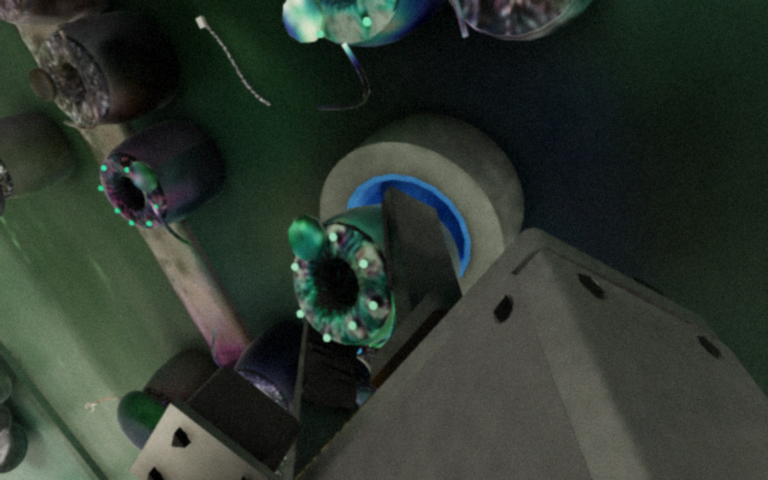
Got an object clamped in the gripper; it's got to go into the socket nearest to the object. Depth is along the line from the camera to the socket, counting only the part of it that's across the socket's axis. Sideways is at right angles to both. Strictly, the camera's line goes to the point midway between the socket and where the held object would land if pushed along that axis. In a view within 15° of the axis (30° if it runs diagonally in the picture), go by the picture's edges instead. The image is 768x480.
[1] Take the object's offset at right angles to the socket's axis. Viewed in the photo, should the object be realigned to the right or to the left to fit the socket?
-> Left
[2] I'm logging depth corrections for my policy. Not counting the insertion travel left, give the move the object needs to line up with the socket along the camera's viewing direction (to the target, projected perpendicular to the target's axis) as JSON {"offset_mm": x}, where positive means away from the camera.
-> {"offset_mm": -1.6}
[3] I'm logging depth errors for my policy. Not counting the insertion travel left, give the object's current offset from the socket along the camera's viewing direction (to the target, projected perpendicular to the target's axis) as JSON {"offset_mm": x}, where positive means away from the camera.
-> {"offset_mm": 1.6}
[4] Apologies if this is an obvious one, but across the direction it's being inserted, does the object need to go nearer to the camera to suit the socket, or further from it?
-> nearer
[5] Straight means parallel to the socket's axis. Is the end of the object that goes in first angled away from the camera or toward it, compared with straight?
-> away
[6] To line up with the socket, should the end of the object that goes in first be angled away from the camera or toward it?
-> toward
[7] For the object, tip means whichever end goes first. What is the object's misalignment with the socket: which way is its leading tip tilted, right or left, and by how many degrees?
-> Right, 19 degrees
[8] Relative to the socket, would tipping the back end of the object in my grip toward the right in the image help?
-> Yes
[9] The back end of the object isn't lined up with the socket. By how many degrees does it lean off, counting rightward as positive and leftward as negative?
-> -19°
